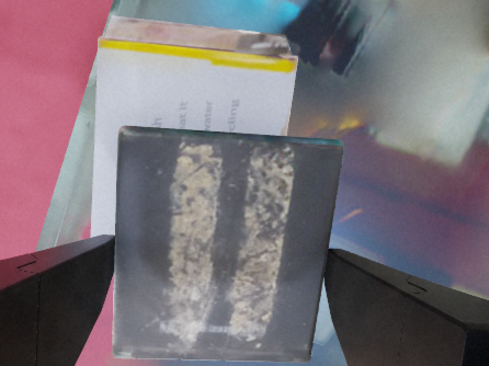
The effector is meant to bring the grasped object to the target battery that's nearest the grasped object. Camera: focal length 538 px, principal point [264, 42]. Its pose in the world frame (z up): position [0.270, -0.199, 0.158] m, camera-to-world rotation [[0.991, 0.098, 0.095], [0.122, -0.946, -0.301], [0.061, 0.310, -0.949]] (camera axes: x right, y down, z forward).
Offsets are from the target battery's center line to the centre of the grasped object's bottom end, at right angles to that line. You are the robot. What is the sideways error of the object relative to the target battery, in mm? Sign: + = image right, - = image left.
+12.3 mm
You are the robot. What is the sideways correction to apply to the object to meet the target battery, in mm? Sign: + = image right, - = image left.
-12.3 mm
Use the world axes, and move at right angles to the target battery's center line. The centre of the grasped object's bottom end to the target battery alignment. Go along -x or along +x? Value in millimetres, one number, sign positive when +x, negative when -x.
-12.6
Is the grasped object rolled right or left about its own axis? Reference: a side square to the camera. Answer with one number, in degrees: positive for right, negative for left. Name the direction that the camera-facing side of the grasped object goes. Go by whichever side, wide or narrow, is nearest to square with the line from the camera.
+4
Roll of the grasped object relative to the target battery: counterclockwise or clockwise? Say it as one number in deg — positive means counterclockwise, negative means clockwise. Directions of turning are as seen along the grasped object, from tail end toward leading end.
+1
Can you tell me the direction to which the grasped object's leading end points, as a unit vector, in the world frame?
[-0.01, -0.02, -1.00]
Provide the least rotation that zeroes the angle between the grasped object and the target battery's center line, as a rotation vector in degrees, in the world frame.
[1, 0, 0]
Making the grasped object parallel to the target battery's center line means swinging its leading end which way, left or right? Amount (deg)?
0°
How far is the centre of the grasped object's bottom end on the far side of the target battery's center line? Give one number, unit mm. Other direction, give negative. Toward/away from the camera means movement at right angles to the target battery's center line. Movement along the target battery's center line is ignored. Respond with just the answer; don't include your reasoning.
+11.4
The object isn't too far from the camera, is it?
Yes, it is.
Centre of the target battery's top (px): [188, 169]
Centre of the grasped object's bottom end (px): [222, 248]
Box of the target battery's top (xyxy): [87, 38, 299, 279]
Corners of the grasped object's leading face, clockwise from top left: [120, 123], [342, 136], [308, 352], [113, 348]
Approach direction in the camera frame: [-0.06, -0.31, 0.95]
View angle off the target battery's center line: 31°
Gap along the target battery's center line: 22.8 mm
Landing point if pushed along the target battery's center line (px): [223, 201]
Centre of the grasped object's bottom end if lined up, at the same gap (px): [182, 212]
